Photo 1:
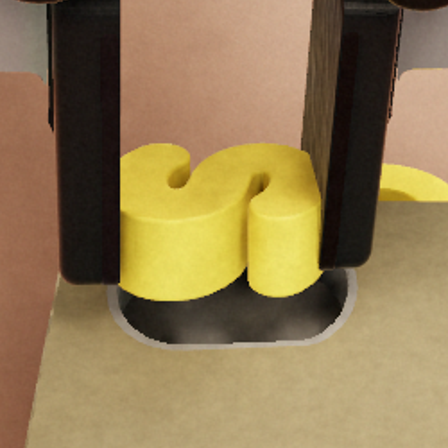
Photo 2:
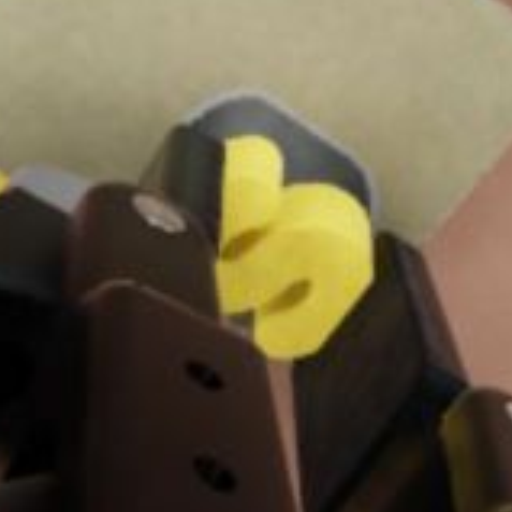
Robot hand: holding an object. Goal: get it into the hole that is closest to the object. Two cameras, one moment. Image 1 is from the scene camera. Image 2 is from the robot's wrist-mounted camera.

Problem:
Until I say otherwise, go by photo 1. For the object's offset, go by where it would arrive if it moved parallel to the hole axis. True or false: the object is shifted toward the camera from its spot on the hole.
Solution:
False

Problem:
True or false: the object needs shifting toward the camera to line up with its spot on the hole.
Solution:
True

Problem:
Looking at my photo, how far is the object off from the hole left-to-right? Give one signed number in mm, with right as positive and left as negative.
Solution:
-1.8 mm

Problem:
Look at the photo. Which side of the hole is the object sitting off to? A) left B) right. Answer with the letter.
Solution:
A

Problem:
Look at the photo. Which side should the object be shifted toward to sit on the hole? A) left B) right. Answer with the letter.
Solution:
B

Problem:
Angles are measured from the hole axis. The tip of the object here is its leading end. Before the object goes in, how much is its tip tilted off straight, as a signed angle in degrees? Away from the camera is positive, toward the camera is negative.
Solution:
-8°

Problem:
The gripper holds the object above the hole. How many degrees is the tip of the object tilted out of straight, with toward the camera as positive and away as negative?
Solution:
+8°

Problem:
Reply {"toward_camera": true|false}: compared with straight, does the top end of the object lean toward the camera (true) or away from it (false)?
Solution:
{"toward_camera": false}
